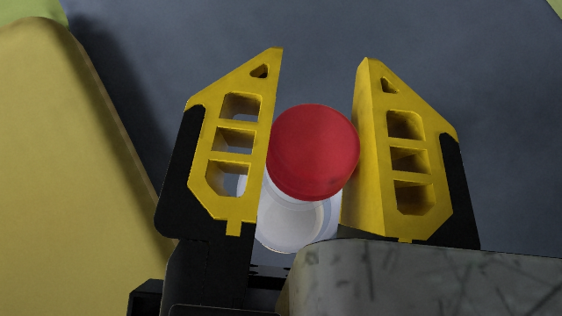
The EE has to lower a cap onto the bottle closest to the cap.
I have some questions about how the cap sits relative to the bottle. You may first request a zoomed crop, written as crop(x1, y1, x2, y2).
crop(220, 80, 390, 250)
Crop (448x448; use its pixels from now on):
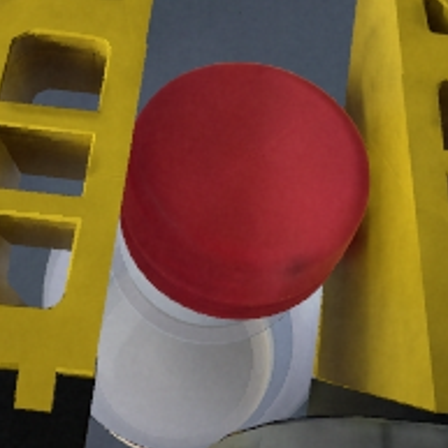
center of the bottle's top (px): (216, 220)
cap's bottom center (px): (231, 216)
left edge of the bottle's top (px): (118, 220)
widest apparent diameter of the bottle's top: 196 px
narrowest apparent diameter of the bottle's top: 187 px
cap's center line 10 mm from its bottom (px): (243, 181)
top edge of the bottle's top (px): (215, 127)
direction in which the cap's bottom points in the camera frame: [-0.10, 0.48, 0.87]
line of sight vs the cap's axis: 29°
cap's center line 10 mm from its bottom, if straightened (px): (237, 199)
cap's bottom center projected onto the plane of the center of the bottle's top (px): (228, 225)
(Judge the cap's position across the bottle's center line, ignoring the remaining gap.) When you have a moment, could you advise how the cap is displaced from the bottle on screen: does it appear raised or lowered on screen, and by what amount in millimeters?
Lowered, 0.8 mm
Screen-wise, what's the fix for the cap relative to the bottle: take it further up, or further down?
Take it further up on the screen.
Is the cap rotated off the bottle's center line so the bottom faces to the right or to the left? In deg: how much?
5° left
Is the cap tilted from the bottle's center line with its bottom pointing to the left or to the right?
left
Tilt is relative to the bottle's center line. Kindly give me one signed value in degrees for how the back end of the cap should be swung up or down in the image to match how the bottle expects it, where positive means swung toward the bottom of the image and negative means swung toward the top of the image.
+15°
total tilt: 16°
